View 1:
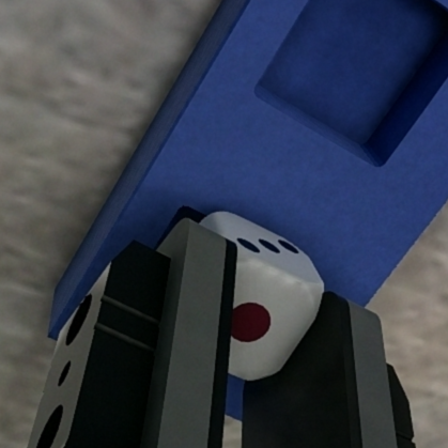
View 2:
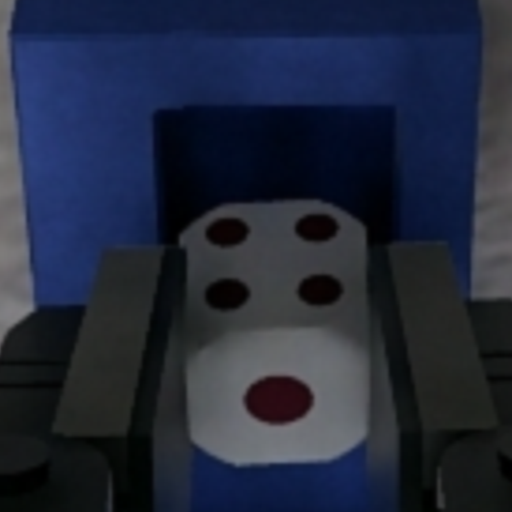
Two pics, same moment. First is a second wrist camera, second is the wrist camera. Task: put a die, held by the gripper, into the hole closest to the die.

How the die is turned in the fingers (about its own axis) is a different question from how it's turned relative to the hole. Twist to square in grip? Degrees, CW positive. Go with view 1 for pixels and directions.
+2°

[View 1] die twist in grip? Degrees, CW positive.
-2°

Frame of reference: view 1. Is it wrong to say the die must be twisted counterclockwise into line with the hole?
Yes

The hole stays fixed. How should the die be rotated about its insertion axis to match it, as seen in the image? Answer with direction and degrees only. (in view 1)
clockwise 2 degrees

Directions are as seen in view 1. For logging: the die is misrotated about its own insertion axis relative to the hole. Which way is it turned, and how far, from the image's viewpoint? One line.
counterclockwise 2 degrees

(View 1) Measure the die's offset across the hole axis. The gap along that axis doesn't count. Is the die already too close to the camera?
Yes

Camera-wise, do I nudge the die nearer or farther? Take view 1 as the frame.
farther

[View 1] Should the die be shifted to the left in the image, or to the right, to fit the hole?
It should be shifted to the left.

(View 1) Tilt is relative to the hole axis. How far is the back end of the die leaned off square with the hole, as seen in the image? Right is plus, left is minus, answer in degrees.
2°

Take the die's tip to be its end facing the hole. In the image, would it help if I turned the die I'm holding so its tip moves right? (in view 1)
Yes

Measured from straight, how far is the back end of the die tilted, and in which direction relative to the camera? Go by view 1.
3°, toward the camera

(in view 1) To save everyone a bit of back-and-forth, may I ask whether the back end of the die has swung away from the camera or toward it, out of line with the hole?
Toward

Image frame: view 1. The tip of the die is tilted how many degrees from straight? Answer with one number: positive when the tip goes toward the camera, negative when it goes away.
-3°
